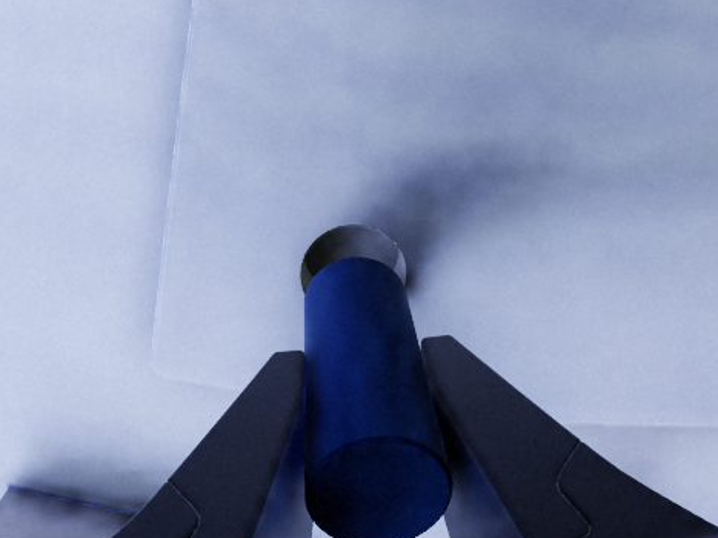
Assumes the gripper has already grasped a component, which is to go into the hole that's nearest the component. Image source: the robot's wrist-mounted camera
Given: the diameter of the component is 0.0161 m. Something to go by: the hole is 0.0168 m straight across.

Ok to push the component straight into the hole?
Not yet. Tilt the component's tail end 6° toward the viewer, pivoting on its leading end. Move the component 3.1 mm toward the viewer. Then guide it straight in.
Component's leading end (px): (355, 302)
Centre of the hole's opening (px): (353, 274)
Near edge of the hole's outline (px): (348, 224)
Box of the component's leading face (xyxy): [303, 255, 406, 346]
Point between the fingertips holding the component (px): (355, 377)
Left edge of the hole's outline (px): (300, 279)
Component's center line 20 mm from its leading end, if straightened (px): (359, 352)
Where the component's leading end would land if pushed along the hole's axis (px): (354, 292)
